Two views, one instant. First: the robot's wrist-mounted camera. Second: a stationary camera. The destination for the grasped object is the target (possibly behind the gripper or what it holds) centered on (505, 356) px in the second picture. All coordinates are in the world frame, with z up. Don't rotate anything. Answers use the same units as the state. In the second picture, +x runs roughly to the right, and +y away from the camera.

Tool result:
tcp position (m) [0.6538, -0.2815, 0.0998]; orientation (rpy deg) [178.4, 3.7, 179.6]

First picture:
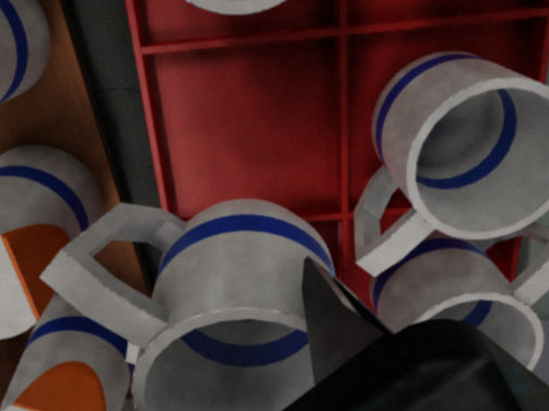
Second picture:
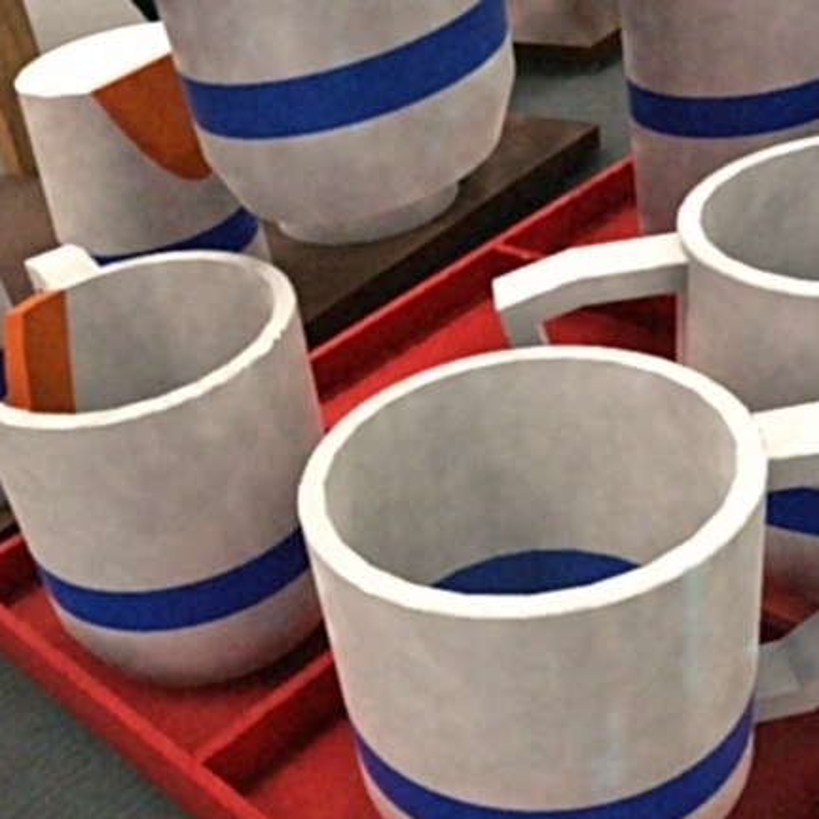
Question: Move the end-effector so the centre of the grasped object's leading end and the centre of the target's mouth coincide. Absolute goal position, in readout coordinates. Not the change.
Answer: [0.6746, -0.2665, 0.0473]
